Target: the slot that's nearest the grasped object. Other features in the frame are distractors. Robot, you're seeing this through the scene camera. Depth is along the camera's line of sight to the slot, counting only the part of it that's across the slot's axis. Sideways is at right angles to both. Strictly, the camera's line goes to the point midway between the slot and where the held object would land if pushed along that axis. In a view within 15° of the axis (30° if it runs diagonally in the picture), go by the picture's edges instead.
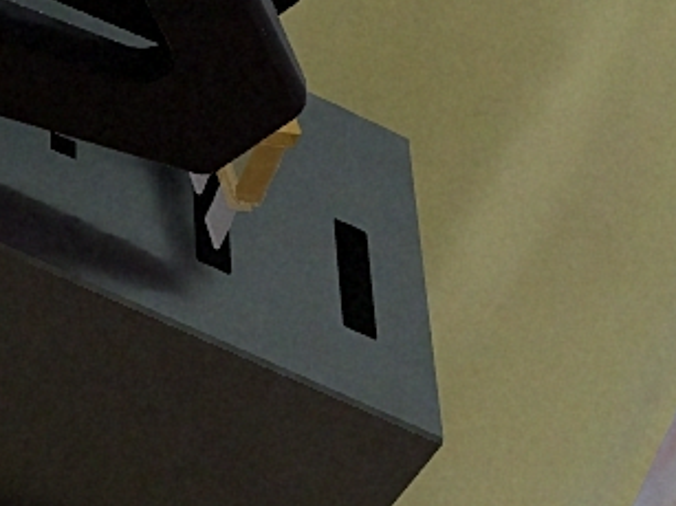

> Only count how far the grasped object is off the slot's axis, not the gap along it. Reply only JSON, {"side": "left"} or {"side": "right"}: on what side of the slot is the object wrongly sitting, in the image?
{"side": "left"}
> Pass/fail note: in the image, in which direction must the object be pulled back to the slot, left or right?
Right
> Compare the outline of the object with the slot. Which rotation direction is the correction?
Clockwise
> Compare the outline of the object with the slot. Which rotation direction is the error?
Counterclockwise
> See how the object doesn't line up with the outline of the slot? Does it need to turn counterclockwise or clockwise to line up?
clockwise
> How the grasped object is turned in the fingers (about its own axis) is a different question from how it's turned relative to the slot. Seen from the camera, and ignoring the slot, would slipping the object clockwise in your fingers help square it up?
Yes
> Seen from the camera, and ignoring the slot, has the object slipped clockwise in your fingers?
No
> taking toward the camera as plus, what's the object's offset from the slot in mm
+3 mm
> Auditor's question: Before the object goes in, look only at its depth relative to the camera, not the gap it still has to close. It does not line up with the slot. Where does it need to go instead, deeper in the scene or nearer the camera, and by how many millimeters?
Deeper in the scene, 3 mm
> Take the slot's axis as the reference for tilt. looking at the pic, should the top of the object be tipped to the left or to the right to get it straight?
right
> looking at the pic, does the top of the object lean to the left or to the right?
left
